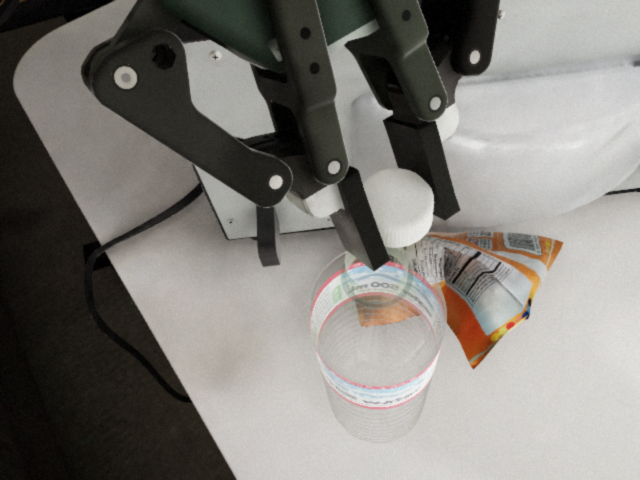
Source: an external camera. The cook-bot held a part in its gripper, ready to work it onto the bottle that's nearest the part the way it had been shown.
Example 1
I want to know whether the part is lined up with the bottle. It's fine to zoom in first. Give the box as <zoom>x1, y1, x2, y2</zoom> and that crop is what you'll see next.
<zoom>320, 170, 500, 350</zoom>
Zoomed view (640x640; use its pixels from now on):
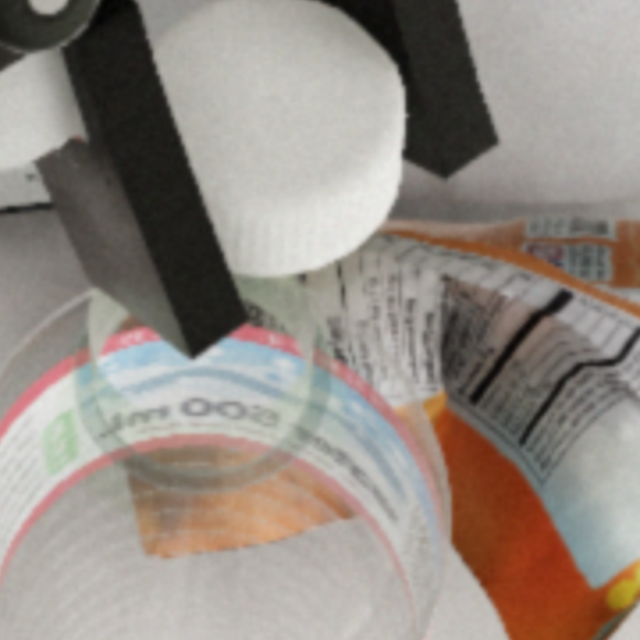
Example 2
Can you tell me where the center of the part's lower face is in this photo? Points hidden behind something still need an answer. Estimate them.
(264, 160)
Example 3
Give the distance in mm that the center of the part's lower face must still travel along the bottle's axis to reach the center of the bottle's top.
22.4 mm
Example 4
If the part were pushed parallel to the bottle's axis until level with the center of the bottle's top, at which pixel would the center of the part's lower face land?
(258, 269)
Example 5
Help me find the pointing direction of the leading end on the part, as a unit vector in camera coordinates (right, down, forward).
[0.10, 0.51, 0.85]
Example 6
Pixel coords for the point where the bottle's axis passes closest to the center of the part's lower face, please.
(201, 267)
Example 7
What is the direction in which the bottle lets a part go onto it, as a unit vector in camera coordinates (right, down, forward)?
[0.09, 0.51, 0.85]
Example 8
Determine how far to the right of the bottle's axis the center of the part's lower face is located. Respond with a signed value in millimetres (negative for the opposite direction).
6.0
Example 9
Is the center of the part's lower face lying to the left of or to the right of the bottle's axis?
right
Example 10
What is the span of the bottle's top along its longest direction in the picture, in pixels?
259 px
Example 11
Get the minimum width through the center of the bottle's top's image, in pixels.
227 px
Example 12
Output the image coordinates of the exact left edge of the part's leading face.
(130, 157)
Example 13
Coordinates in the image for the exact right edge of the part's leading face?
(401, 162)
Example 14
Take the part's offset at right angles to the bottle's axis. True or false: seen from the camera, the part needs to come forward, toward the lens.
True
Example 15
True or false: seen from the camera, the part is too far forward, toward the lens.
False
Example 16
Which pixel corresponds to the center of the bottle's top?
(200, 370)
